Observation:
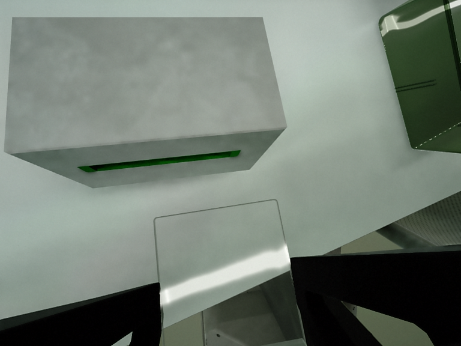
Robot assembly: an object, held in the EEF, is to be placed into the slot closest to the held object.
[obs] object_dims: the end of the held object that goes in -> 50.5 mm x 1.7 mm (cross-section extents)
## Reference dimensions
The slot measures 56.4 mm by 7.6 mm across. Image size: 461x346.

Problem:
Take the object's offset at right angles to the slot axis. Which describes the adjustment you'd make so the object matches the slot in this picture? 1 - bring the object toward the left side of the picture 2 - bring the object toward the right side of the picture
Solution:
1
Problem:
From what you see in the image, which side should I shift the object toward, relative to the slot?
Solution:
The left
